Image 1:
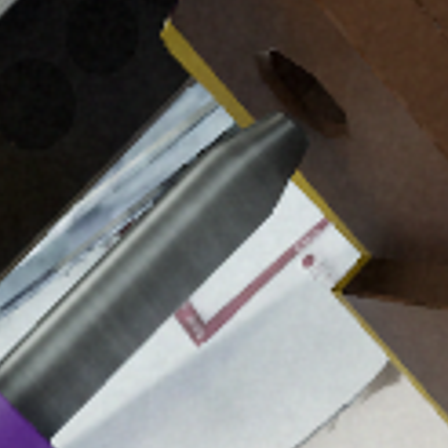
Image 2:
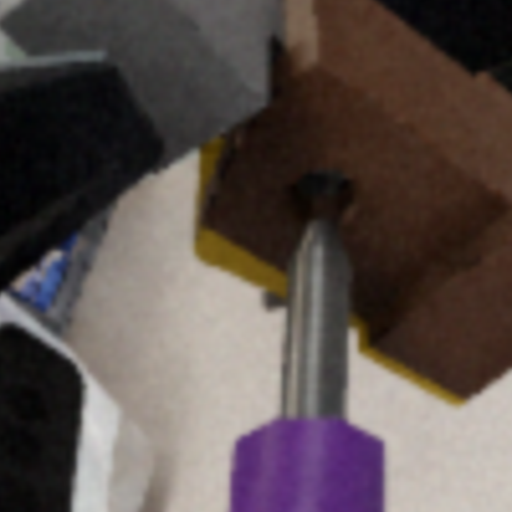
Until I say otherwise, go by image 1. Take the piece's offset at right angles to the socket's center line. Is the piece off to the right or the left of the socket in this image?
The right

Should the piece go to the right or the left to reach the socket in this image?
The left

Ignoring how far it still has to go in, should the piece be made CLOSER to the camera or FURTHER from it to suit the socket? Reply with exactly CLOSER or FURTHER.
CLOSER

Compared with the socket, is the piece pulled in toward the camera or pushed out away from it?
Pushed out

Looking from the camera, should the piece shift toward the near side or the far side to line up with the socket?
Near side

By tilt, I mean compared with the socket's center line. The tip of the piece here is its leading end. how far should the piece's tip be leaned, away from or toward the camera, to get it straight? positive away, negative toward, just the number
+8°

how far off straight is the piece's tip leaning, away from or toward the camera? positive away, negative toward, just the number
-8°

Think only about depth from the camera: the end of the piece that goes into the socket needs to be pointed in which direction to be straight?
Away from the camera
